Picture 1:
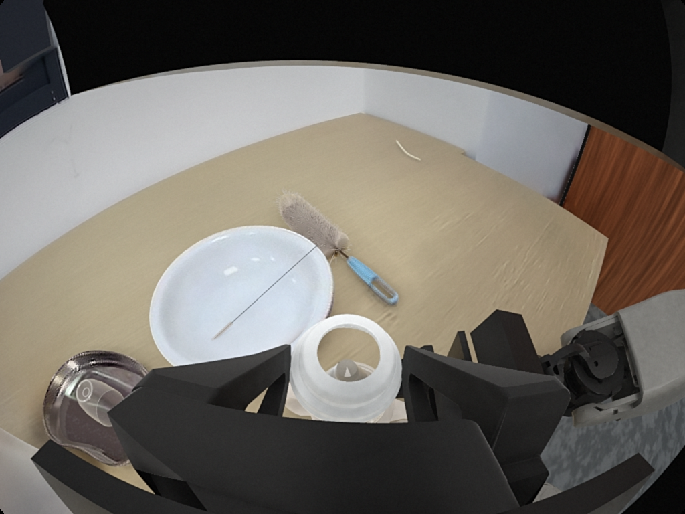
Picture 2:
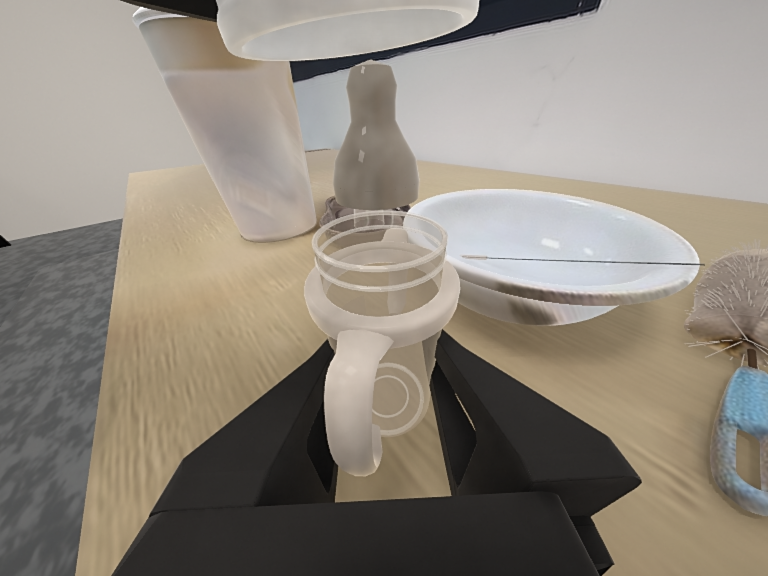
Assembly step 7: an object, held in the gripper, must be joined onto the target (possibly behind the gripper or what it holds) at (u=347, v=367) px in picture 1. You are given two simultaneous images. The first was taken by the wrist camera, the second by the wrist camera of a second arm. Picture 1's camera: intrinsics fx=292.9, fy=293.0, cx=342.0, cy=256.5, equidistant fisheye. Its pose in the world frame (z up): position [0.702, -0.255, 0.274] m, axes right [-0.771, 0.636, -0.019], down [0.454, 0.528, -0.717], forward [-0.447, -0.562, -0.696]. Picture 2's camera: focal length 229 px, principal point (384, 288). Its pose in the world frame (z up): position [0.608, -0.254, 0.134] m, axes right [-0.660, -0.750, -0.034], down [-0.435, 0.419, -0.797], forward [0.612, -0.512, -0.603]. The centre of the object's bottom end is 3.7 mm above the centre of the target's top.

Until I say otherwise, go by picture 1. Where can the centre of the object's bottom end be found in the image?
(345, 371)
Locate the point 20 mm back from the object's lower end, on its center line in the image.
(348, 355)
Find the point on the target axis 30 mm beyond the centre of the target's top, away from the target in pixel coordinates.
(346, 336)
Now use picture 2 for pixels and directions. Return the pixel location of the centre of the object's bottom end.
(353, 42)
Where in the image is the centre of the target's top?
(370, 63)
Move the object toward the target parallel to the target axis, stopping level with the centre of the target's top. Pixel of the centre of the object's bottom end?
(354, 65)
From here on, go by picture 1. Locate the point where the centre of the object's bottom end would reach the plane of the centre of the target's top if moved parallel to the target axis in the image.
(345, 374)
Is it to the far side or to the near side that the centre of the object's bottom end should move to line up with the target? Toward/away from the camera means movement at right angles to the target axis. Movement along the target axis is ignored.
far side
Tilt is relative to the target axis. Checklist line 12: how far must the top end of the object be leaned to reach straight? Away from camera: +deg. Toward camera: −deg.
4°
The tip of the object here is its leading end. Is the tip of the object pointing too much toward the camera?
No
